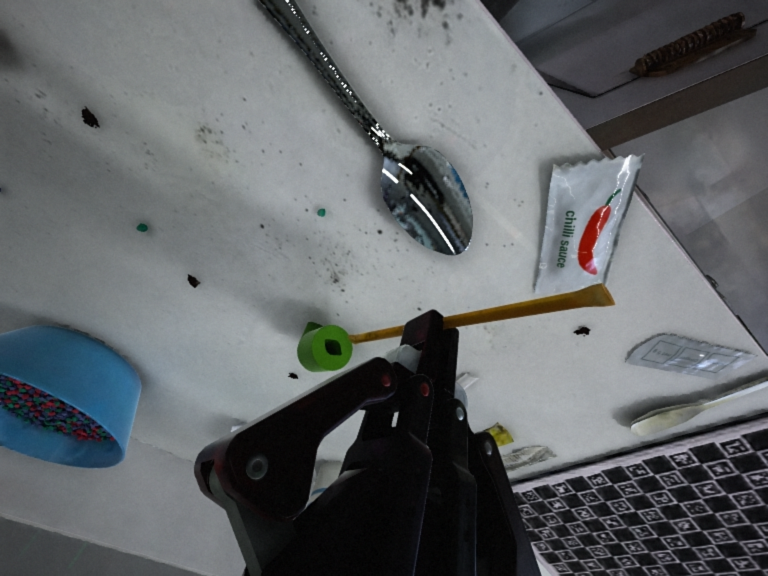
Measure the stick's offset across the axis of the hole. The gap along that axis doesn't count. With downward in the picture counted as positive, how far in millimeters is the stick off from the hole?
-2.2 mm
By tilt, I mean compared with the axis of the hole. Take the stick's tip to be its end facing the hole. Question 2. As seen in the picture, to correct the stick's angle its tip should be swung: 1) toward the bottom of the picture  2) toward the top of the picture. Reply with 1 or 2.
1
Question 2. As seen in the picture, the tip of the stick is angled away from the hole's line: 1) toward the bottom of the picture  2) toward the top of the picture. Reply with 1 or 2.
2
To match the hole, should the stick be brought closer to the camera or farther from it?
Closer
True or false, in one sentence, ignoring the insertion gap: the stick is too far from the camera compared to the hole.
True, it is too far from the camera.
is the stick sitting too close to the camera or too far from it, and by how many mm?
too far from the camera, 8.6 mm
